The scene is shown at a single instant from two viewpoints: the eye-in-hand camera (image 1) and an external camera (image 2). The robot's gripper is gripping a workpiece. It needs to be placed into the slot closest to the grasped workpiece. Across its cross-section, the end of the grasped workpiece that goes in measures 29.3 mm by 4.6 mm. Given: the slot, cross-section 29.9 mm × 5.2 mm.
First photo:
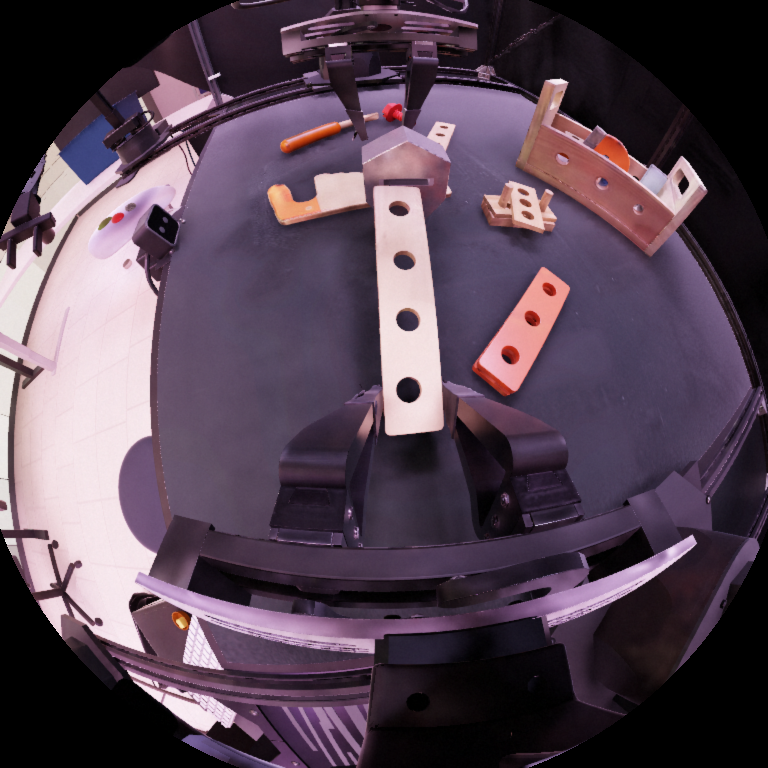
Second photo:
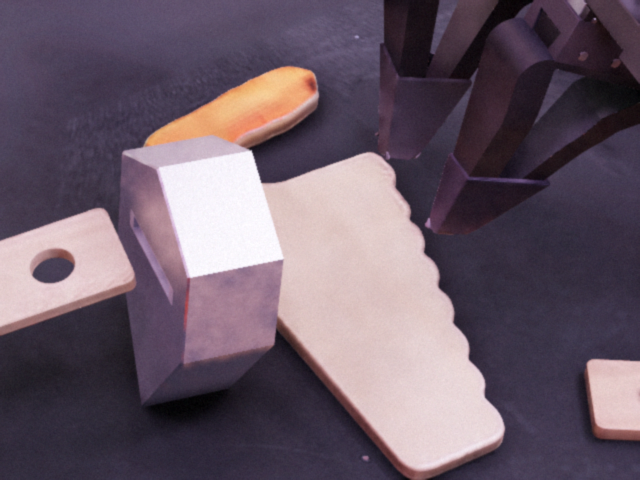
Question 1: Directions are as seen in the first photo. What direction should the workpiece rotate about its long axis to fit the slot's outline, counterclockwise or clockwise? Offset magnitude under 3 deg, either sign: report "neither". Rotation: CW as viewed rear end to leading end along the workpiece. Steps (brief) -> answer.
Across its leading end, its midline runs from (373, 187) to (418, 189)
Matched to the slot, that would run from (373, 189) to (418, 187)
So it's rolled about 5° clockwise
=> Counterclockwise

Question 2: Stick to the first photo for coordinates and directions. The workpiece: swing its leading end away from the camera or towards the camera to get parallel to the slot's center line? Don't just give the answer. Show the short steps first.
If it were straight, the workpiece would be seen about 34° from end-on
It's seen about 46° from end-on
Its rear end leans 46 - 34 = 12° away from the camera, so its leading end points towards the camera
=> Away

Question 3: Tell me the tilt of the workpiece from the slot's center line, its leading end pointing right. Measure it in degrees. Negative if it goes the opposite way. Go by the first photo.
3
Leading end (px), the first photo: (396, 188)
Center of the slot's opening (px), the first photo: (406, 181)
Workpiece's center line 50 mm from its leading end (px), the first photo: (402, 250)
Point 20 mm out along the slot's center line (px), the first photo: (410, 198)
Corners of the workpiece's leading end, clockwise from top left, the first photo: (373, 185), (418, 186), (417, 191), (373, 190)
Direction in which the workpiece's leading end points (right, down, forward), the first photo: [-0.05, -1.00, 0.08]
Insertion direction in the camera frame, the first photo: [-0.06, -0.96, 0.29]
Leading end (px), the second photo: (121, 246)
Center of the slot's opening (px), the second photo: (151, 256)
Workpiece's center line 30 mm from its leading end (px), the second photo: (19, 281)
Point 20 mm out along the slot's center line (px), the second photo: (82, 270)
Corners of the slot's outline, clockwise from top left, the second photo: (134, 215), (169, 284), (168, 298), (133, 229)
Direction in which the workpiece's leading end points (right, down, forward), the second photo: [0.93, -0.32, 0.19]
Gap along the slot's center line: 6.0 mm
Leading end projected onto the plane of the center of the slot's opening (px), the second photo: (142, 242)
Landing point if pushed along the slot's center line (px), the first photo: (395, 183)

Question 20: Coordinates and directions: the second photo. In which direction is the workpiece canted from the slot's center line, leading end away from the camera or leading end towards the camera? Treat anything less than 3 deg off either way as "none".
Towards

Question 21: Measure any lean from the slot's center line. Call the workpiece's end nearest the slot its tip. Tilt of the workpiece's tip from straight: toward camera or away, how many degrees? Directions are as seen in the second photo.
Toward, 9°
